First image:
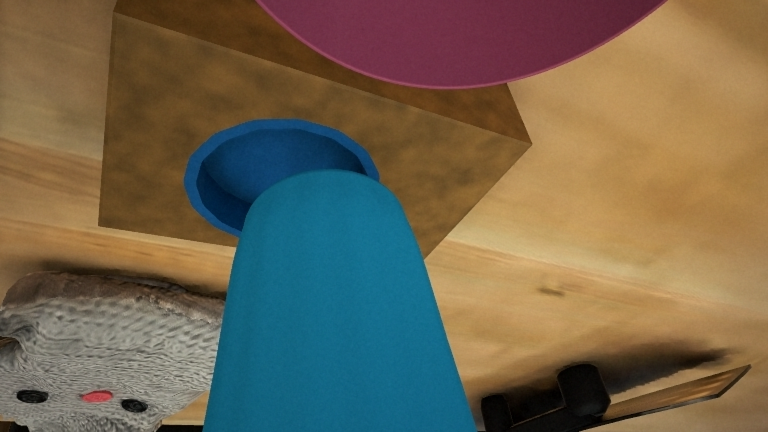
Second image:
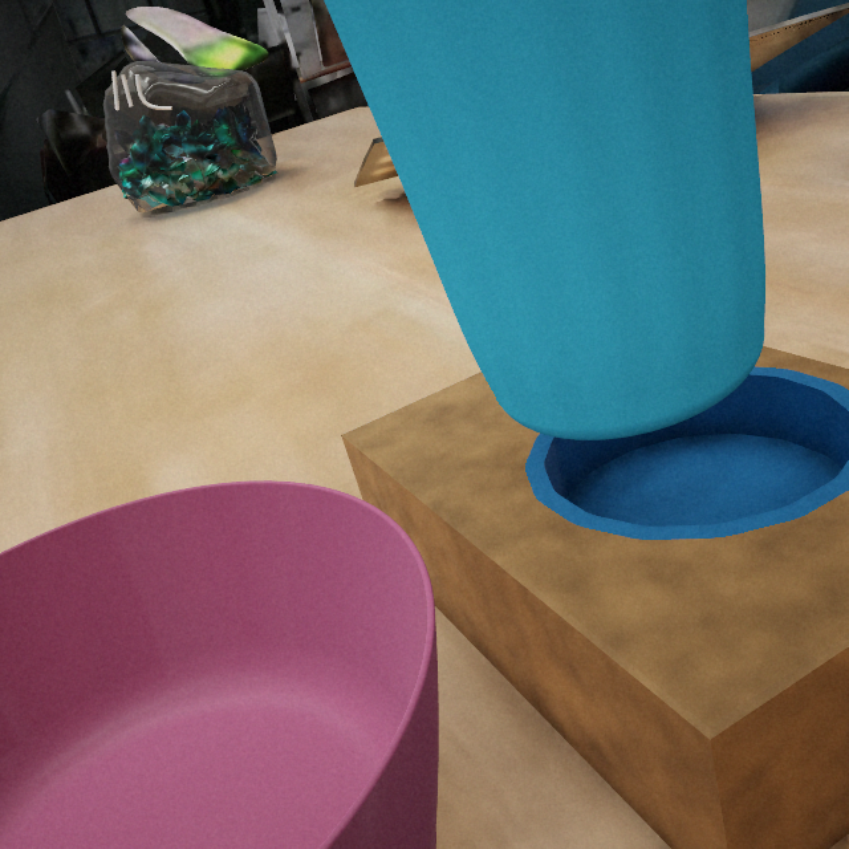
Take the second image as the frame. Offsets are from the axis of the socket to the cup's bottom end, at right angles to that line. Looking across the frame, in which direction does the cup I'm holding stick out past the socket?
To the left.
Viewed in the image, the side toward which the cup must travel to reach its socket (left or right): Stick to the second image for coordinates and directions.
Right
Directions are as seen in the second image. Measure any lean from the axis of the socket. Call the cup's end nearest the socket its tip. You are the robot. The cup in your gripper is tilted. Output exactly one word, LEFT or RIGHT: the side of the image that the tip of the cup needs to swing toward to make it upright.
LEFT
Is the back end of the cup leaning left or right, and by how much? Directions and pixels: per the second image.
Left, 3°
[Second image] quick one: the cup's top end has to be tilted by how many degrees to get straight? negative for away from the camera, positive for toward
-4°
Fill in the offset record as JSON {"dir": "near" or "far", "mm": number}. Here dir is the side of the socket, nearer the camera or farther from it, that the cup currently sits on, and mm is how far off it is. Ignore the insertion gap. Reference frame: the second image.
{"dir": "far", "mm": 9}
